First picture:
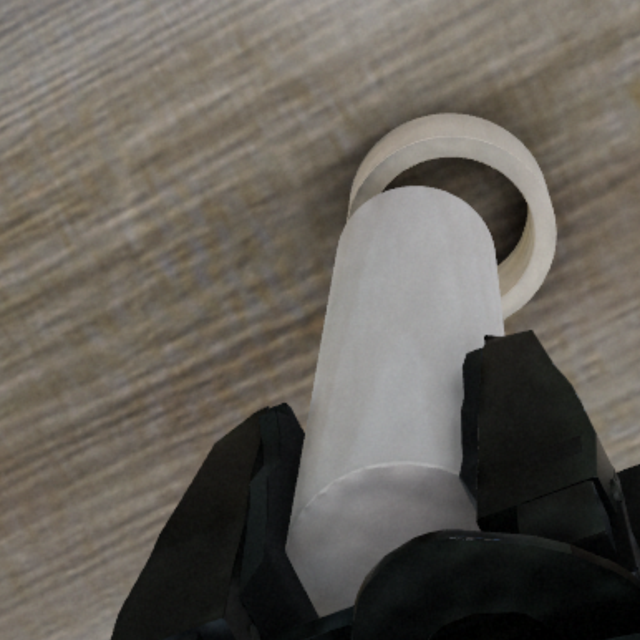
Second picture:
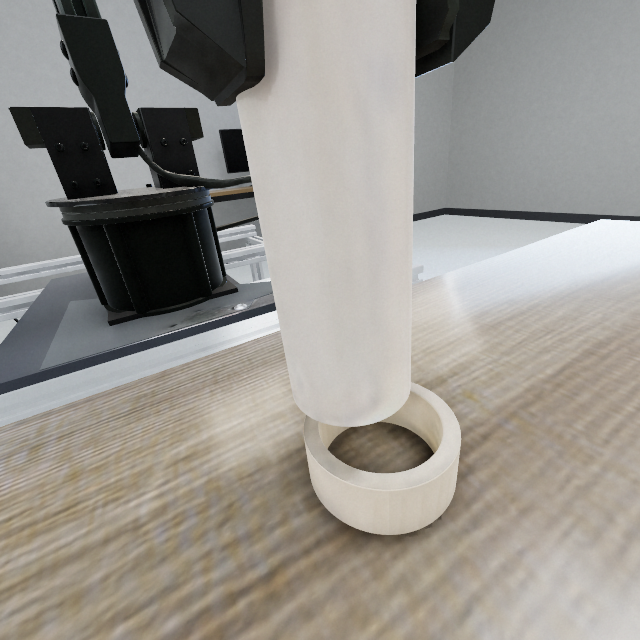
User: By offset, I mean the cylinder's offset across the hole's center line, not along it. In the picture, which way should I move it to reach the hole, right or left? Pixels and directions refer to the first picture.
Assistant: right

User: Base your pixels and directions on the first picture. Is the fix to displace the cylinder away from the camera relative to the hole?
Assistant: Yes

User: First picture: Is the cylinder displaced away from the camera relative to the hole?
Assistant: No
